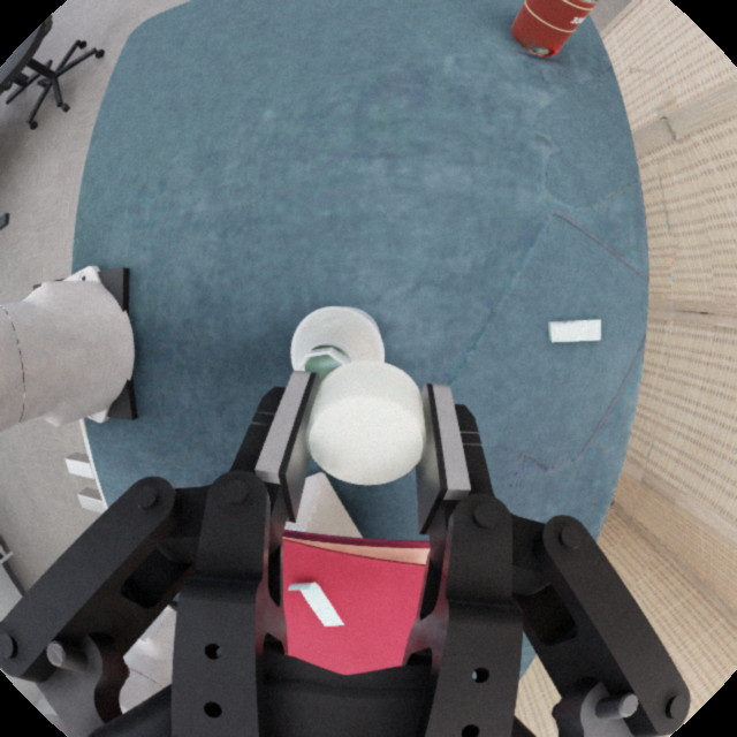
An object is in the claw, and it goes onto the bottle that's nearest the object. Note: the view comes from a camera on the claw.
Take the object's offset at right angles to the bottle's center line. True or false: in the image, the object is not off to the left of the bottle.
True
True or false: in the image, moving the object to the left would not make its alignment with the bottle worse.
True
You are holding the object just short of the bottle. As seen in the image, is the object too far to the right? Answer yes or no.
Yes
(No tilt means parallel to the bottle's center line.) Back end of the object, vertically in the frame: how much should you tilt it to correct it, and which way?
17.9°, up
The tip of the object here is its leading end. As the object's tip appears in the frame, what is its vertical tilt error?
Tip tilted up
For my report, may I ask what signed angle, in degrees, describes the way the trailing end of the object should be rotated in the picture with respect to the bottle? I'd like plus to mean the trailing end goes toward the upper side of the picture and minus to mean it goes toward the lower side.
+17.9°
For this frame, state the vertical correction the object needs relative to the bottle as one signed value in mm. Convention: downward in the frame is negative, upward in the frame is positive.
-2 mm
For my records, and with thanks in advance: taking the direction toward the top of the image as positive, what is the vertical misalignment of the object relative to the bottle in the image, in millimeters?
+2 mm
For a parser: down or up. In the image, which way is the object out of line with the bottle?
up
